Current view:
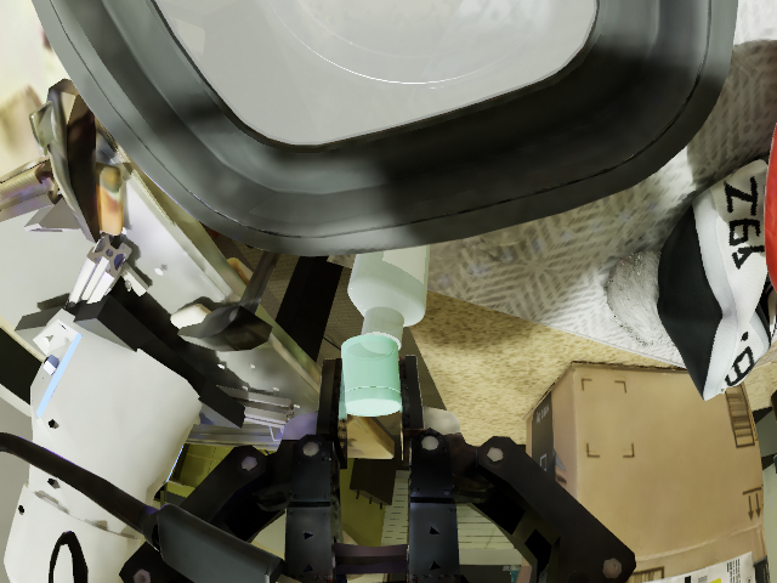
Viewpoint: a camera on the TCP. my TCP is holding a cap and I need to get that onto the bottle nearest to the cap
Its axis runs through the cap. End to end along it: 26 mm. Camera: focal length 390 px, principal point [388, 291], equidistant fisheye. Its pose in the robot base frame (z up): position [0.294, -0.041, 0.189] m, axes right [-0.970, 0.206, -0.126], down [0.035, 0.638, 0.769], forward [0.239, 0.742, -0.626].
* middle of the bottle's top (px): [380, 343]
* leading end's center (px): [369, 347]
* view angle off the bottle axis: 58.9 degrees
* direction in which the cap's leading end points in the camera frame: [-0.05, -0.83, 0.55]
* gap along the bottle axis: 7.5 mm
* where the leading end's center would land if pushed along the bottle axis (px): [372, 331]
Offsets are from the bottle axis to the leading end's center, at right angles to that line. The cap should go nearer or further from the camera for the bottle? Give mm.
Further, 8.3 mm.
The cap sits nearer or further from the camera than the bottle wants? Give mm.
Nearer, 8.3 mm.
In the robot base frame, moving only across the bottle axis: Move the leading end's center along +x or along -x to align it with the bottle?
-x
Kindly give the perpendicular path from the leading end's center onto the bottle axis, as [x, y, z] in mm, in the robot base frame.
[-1.3, 9.2, 0.0]
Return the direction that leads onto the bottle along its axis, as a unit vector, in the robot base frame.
[0.00, 0.00, -1.00]
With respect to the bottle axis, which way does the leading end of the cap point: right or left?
left
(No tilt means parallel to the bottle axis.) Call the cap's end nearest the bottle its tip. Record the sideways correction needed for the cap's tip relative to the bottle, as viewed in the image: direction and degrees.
Right, 10.7°
